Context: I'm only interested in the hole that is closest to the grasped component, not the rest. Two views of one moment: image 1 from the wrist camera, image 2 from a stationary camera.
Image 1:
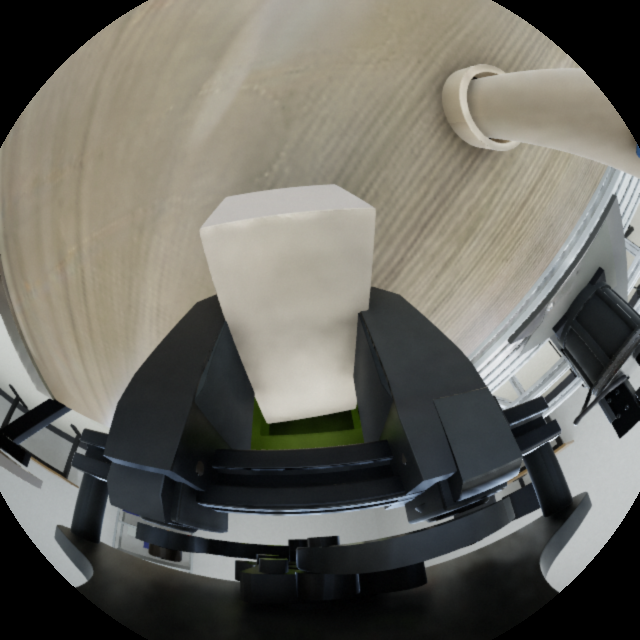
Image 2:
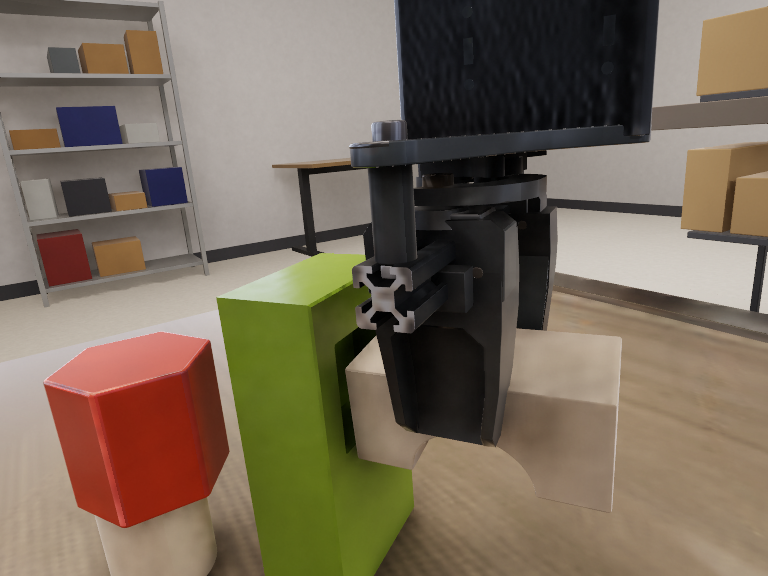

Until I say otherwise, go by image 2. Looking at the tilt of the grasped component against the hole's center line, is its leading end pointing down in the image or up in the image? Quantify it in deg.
1 degree down
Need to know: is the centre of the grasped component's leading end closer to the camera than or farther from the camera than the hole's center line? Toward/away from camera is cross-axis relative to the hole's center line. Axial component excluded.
Farther
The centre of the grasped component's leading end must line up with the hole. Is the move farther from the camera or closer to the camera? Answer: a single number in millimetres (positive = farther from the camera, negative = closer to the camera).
-2.2
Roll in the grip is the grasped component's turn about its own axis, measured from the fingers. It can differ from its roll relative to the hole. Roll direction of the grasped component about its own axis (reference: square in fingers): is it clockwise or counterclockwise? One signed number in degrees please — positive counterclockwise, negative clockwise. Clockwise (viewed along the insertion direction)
7
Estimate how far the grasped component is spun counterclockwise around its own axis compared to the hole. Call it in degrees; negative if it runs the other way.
6
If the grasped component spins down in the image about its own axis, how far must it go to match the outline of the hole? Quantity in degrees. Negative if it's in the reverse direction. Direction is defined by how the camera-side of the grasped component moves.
-6
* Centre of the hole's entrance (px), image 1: (307, 393)
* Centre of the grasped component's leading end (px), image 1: (305, 384)
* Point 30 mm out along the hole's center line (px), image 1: (300, 329)
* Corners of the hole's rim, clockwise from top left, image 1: (265, 363), (346, 357), (361, 428), (260, 435)
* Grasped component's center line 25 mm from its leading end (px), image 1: (298, 333)
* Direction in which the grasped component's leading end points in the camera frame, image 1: [0.04, 0.77, 0.63]
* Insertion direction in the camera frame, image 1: [0.03, 0.78, 0.63]
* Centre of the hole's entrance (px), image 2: (369, 374)
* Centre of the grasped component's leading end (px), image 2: (374, 384)
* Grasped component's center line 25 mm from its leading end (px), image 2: (458, 397)
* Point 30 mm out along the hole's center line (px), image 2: (472, 390)
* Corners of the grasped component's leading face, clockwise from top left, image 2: (389, 317), (399, 398), (357, 459), (341, 367)
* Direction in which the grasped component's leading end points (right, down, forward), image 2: [-0.90, -0.05, 0.43]
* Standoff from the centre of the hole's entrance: 0.9 mm
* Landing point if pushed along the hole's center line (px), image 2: (371, 384)
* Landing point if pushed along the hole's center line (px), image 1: (305, 386)
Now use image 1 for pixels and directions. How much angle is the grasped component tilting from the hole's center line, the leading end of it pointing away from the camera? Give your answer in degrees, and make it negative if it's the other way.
0
